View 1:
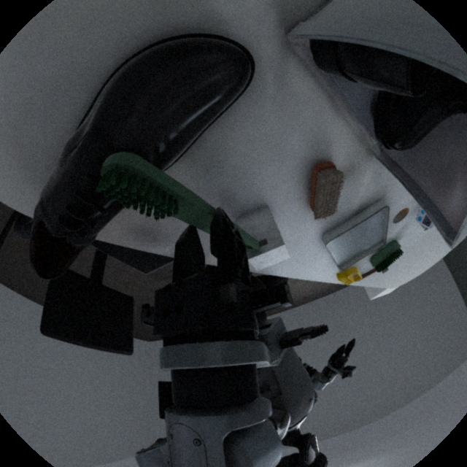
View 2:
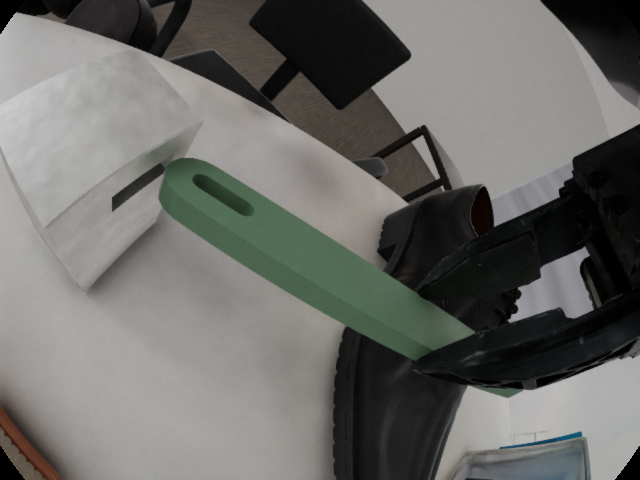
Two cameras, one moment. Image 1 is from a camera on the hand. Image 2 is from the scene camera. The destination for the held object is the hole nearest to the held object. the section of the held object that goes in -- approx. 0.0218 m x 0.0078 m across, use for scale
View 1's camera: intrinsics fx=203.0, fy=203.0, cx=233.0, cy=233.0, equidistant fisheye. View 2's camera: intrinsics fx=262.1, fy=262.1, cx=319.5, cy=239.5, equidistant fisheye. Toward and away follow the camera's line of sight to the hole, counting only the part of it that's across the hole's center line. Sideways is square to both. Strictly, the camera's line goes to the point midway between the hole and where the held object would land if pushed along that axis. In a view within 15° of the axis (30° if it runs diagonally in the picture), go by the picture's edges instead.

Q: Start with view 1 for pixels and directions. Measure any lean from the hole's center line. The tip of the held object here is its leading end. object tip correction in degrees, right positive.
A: -11.1

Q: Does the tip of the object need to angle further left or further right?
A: Further left

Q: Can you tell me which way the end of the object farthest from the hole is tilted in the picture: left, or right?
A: Left

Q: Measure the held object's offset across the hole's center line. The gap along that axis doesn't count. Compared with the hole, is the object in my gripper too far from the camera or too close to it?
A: It's too close to the camera.

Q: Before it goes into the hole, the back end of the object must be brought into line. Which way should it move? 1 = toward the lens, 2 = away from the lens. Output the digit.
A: 2

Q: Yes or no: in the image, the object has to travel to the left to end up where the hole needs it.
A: No

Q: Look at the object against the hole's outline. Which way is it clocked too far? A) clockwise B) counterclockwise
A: A

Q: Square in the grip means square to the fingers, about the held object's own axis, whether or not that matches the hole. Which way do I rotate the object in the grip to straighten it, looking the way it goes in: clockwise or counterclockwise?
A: counterclockwise
